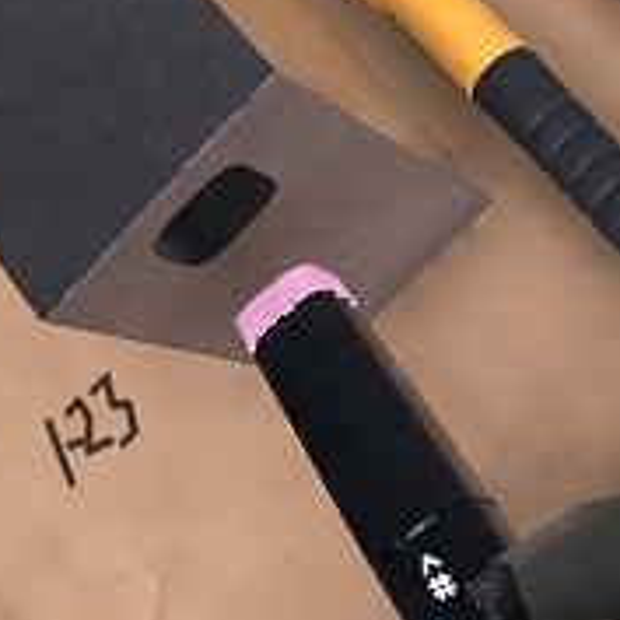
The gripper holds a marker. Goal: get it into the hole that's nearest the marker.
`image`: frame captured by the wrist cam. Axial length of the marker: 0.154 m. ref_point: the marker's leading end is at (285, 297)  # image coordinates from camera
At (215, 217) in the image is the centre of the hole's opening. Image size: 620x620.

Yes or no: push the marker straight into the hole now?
No. Tilt the marker's tail end 7 degrees right and 4 degrees to the far side, pivoting on its leading end. Shift the marker 6.6 mm to the near side. Then guide it straight in.

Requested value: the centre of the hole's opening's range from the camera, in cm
19.6 cm

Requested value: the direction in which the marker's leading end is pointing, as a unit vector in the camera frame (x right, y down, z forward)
[-0.52, -0.81, 0.27]

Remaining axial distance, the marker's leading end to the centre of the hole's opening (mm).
11.4 mm

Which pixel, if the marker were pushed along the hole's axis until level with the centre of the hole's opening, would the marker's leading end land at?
(232, 234)

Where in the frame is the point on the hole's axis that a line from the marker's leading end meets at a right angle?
(269, 282)
